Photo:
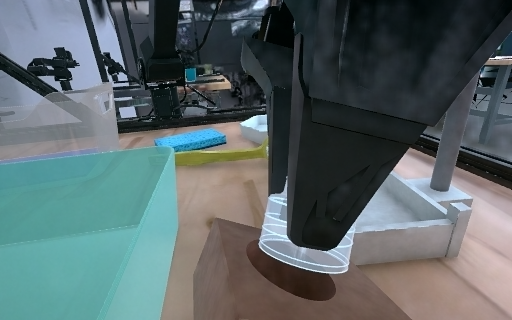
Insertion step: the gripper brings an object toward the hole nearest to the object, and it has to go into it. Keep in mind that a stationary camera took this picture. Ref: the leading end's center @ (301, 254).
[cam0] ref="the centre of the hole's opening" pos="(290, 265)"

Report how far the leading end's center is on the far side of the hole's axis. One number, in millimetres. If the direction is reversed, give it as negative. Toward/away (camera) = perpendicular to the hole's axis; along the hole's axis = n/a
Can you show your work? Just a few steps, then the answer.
Leading end at (301, 254), hole at (290, 265)
Gap along the axis ≈ 3.9 mm
Pushed straight in, it lands at (296, 265)
Its miss has a component of 3.1 px away from the camera
Scale that way ≈ 1.37 px/mm
Offset = 3.1 / 1.37 = 2.3 mm
Final answer: 2.3
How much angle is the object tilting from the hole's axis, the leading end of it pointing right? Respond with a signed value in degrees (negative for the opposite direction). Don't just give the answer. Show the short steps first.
Leading end at (301, 254)
10 mm back along its center line: (307, 222)
If it were straight, that would be at (313, 225)
The difference has a component of 6.8 px left
At about 3.35 px/mm, that's 6.8 / 3.35 = 2.0 mm
Its tail end leans asin(2.0 / 10) = 12° that way, so its leading end points right
Final answer: 12
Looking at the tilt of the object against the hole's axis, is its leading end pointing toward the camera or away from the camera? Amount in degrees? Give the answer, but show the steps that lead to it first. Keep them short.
Leading end at (301, 254)
10 mm back along its center line: (307, 222)
If it were straight, that would be at (313, 225)
The difference has a component of 0.9 px away from the camera
At about 0.81 px/mm, that's 0.9 / 0.81 = 1.1 mm
Its tail end leans asin(1.1 / 10) = 6° that way, so its leading end points toward the camera
Final answer: toward, 6°
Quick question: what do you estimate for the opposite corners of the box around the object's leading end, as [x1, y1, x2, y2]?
[258, 239, 348, 274]
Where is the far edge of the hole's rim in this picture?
(297, 249)
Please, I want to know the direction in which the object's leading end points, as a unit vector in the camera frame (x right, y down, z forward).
[-0.21, 0.98, -0.07]
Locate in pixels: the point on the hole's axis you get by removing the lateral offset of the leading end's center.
(294, 254)
